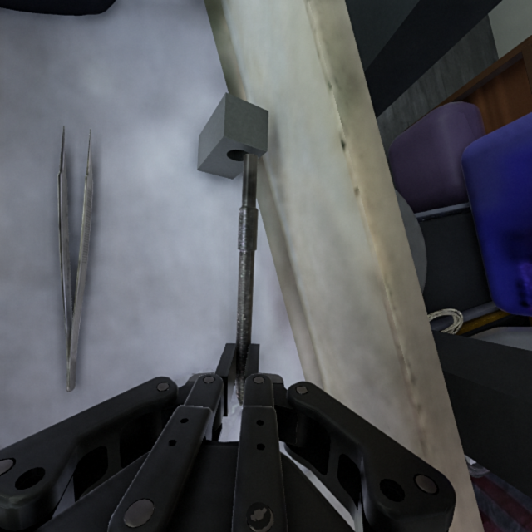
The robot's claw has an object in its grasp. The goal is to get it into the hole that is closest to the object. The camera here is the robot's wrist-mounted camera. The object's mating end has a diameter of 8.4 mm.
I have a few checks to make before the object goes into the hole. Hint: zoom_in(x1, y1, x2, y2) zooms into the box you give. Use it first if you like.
zoom_in(200, 130, 300, 230)
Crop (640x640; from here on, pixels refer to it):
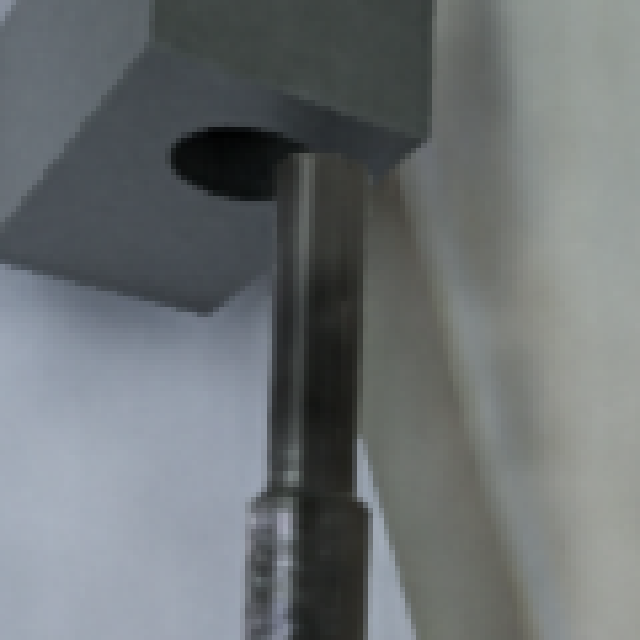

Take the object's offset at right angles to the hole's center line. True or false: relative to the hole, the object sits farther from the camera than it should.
False

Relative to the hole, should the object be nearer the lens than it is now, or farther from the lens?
Farther
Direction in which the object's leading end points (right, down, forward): [0.05, -1.00, -0.08]
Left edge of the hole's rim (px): x=168, y=159
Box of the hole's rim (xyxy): [168, 126, 320, 201]

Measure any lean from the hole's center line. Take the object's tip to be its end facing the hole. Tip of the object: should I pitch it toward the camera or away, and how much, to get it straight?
Away, 8°
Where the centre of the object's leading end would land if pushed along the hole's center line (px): x=324, y=137
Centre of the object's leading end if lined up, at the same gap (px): x=243, y=195
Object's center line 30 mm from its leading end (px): x=309, y=506
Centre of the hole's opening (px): x=245, y=165
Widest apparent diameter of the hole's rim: 153 px
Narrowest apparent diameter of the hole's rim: 73 px
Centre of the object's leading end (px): x=323, y=168

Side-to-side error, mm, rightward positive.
7 mm

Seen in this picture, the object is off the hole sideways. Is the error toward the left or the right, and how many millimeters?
Toward the right, 7 mm
